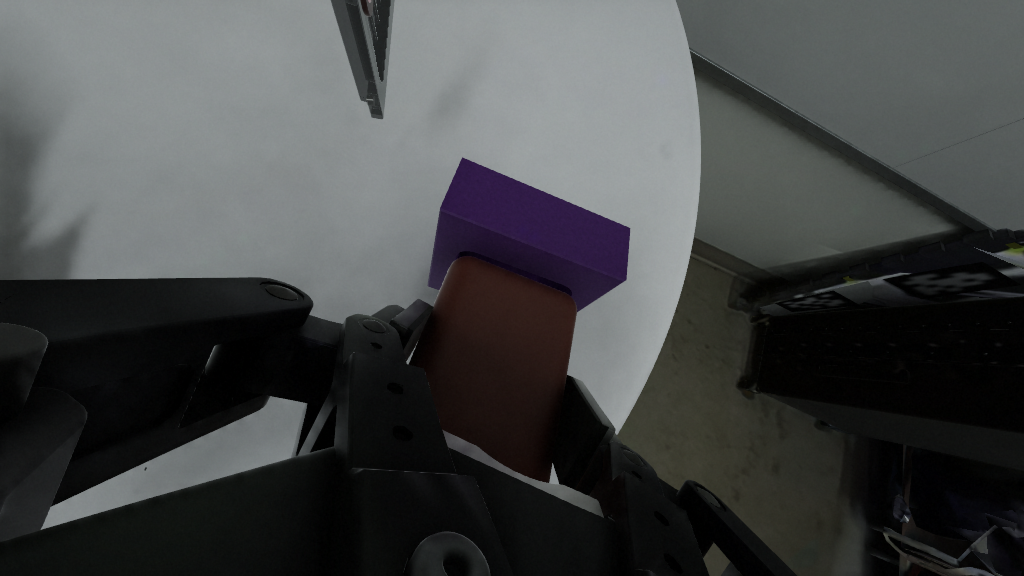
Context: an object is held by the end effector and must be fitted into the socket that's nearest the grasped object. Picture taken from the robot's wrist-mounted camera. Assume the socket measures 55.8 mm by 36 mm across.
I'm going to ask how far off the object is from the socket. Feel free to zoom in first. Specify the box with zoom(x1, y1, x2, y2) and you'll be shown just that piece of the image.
zoom(350, 120, 720, 490)
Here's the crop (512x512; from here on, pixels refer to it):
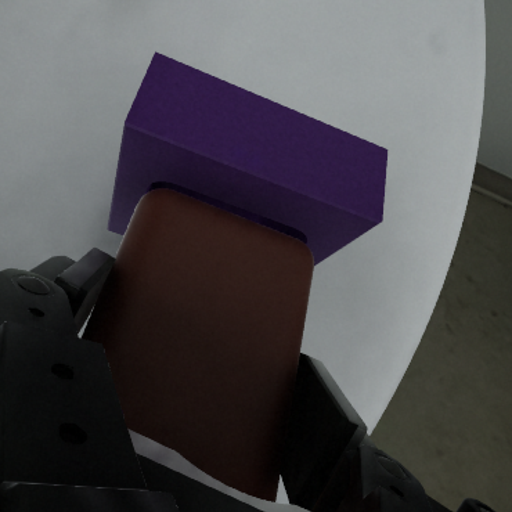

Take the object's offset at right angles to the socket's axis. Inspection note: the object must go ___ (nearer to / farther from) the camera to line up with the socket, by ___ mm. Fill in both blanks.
Farther from, 12.1 mm

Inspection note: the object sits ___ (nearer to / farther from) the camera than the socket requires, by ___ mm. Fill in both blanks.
Nearer to, 12.1 mm

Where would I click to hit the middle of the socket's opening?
(220, 229)

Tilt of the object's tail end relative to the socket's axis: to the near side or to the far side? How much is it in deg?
2° to the near side

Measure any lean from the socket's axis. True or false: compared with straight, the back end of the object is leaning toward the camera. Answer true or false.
true

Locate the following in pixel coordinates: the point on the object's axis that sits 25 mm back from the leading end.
(202, 303)

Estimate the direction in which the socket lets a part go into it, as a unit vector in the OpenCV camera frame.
[0.23, -0.86, 0.45]

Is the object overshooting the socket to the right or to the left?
right

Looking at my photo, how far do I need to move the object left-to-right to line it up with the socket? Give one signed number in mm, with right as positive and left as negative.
-1.2 mm

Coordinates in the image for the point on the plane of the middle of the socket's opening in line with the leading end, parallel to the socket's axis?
(228, 213)

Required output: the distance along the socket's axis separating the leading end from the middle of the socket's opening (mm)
6.6

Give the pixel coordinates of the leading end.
(223, 230)

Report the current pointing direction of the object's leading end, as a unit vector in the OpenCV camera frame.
[0.24, -0.84, 0.49]

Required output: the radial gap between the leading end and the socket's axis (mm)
12.2
